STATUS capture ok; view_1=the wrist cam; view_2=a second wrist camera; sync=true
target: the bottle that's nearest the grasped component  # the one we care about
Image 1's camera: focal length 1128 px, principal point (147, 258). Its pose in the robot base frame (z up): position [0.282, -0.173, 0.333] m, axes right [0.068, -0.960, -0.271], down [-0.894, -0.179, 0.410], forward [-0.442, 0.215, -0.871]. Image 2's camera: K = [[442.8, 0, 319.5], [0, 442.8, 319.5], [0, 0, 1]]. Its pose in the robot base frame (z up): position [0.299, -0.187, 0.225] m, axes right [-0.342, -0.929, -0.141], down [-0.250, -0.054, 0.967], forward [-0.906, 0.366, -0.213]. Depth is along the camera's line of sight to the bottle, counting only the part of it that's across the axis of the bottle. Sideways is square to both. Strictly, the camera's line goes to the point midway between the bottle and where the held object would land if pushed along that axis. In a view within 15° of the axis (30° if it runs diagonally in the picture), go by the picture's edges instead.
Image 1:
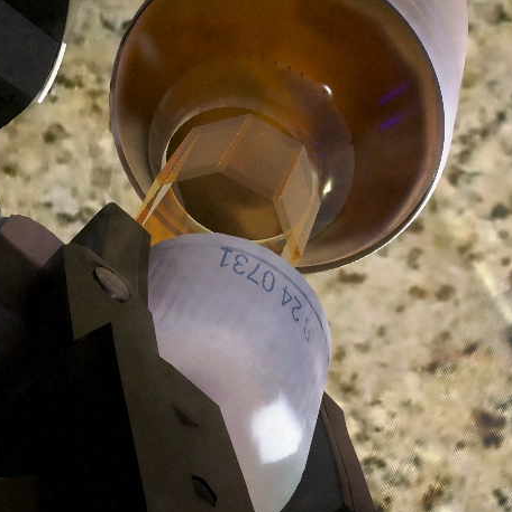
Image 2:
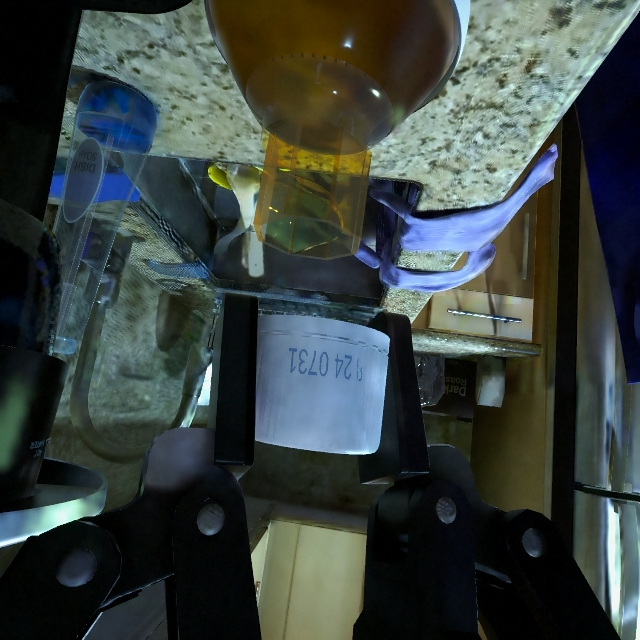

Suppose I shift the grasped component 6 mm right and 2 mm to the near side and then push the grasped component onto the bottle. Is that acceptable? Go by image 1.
No. That move goes the wrong way. Move the grasped component 6 mm left and 2 mm to the near side. Then guide it straight on.
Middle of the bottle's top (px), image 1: (213, 244)
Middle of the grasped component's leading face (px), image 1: (215, 337)
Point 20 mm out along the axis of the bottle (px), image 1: (179, 304)
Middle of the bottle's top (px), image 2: (307, 239)
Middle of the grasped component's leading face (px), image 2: (321, 330)
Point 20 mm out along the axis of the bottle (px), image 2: (294, 323)
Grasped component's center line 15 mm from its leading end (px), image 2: (312, 398)
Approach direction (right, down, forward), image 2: [0.14, -0.97, 0.21]
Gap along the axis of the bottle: 20 mm
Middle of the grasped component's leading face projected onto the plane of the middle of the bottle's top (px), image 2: (333, 246)
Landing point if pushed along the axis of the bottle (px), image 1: (245, 272)
